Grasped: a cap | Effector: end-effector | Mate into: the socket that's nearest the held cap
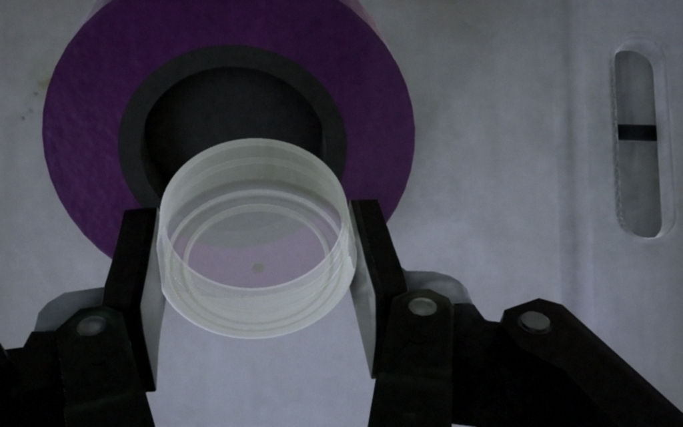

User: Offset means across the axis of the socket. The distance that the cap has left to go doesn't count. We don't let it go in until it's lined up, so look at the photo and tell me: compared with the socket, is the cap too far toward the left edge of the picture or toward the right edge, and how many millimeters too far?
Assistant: Toward the right edge, 5.0 mm
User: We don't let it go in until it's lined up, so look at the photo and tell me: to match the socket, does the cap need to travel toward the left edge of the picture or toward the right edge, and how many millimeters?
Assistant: Toward the left edge, 5.0 mm
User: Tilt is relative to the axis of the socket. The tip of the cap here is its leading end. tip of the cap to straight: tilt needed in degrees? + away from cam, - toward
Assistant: +3°
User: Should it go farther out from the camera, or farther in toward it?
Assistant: Farther in toward the camera, 4.3 mm.
